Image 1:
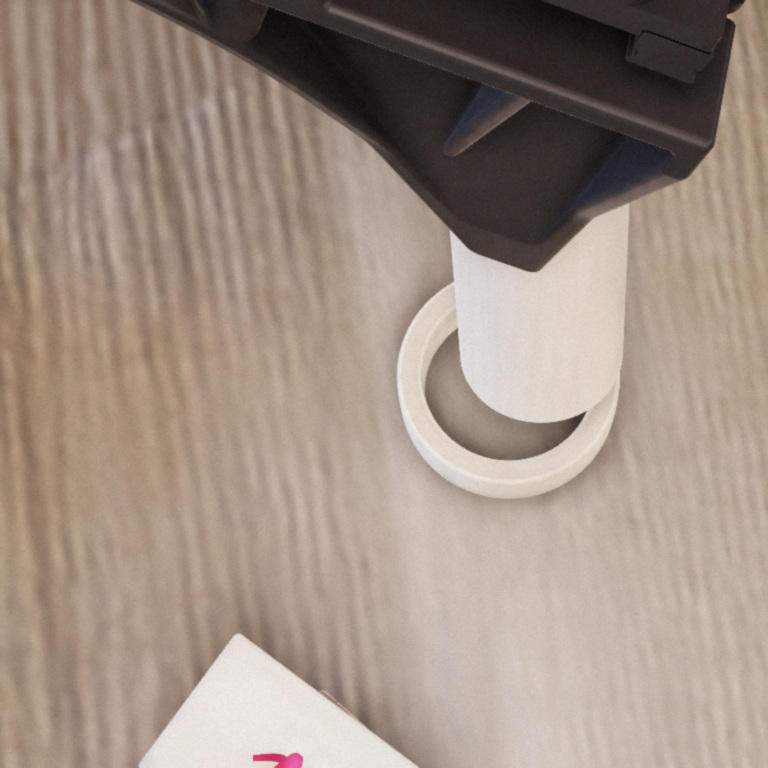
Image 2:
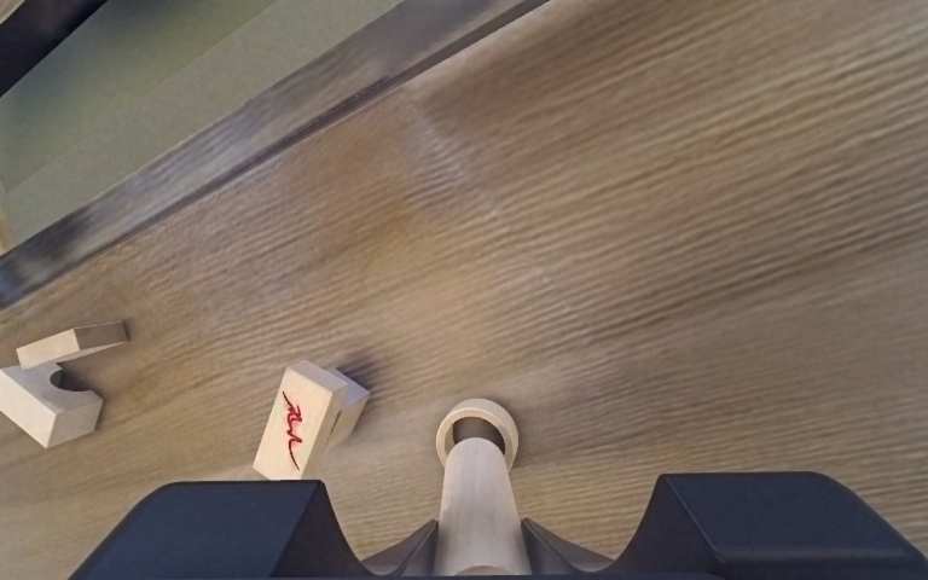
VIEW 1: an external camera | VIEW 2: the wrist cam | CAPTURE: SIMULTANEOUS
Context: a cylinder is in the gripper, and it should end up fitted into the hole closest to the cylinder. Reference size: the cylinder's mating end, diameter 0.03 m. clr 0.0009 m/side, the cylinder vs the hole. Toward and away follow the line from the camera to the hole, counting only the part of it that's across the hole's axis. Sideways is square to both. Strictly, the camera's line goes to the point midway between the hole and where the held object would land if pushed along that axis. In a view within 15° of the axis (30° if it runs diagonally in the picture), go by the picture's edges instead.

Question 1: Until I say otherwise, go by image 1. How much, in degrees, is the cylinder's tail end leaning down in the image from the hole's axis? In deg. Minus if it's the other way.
-16
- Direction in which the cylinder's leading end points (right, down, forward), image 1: [0.07, 0.49, 0.87]
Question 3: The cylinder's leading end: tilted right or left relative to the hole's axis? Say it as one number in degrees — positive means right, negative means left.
1
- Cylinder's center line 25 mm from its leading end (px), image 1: (540, 279)
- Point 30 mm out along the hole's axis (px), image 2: (457, 478)
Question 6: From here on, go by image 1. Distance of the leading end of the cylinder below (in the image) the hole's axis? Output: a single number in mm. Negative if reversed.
-1.9
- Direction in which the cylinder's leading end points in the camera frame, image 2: [0.00, 0.00, 1.00]
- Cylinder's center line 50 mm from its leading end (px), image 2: (479, 528)
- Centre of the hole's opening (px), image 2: (473, 447)
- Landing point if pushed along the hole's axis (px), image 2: (480, 458)
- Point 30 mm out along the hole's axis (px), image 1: (508, 332)
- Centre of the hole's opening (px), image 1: (507, 374)
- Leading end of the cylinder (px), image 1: (541, 351)
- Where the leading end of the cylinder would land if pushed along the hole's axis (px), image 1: (540, 364)
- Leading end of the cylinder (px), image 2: (475, 467)
